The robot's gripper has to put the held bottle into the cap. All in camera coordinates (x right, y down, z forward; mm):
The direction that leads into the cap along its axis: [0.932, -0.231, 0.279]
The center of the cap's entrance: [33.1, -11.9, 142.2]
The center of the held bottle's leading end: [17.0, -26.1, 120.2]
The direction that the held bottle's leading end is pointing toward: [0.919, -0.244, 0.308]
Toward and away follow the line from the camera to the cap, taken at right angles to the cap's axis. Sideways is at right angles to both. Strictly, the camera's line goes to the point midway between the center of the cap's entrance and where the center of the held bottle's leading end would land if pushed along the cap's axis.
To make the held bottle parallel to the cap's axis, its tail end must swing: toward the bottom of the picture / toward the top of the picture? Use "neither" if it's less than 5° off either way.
neither

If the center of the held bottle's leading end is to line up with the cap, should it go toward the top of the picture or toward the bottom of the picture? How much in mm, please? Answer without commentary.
19.3 mm down

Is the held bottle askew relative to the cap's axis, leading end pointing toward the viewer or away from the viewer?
Away

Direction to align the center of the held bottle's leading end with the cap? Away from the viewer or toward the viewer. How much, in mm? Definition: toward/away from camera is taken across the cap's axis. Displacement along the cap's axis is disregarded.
15.7 mm away
